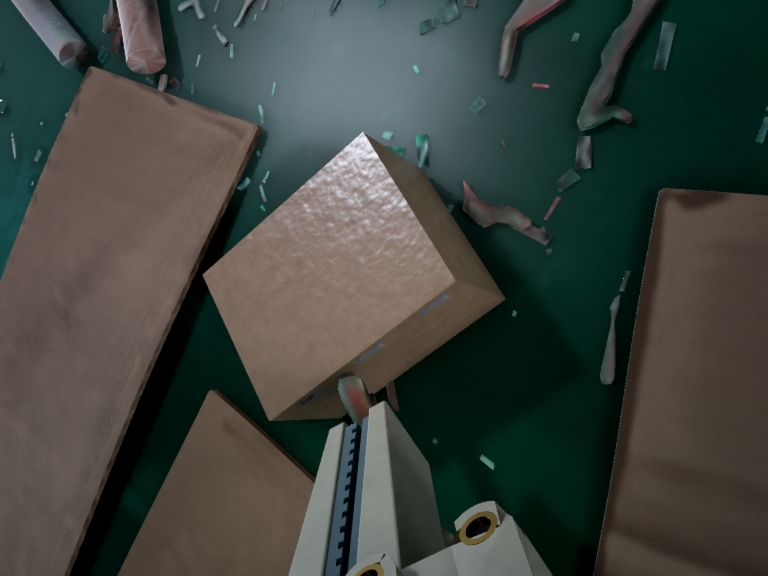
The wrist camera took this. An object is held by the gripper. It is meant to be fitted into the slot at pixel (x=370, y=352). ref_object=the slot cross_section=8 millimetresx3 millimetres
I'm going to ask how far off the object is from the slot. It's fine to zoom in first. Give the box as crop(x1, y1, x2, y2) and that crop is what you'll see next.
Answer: crop(270, 300, 420, 450)
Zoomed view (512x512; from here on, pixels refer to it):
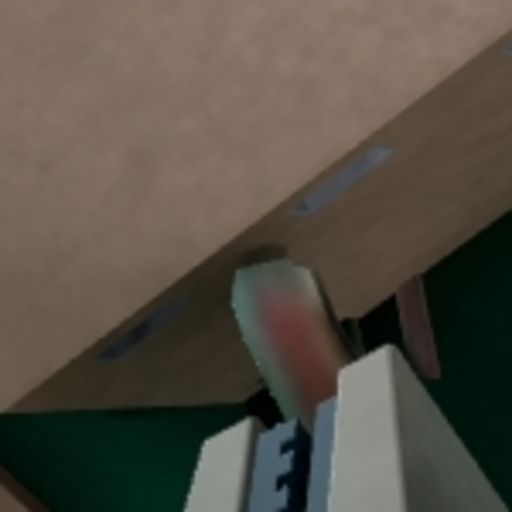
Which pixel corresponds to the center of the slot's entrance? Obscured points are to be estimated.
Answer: [342, 180]
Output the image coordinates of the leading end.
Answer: [254, 260]
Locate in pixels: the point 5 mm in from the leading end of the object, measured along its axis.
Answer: [287, 320]
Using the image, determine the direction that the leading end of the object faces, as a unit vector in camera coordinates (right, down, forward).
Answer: [-0.49, -0.84, 0.25]
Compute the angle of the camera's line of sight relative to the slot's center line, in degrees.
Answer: 71.5°
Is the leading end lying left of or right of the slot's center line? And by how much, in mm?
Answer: Left, 8 mm
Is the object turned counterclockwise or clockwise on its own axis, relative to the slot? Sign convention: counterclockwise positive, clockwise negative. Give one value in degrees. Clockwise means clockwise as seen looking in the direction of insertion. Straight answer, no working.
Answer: -9.8
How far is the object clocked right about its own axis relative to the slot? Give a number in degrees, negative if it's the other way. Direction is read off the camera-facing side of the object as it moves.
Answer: 9.8
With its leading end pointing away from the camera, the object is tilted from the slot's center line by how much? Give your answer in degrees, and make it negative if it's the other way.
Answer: -8.1
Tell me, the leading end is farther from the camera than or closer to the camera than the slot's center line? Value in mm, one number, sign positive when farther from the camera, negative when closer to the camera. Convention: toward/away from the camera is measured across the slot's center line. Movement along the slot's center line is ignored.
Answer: 3
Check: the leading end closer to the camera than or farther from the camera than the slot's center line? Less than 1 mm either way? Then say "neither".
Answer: Farther
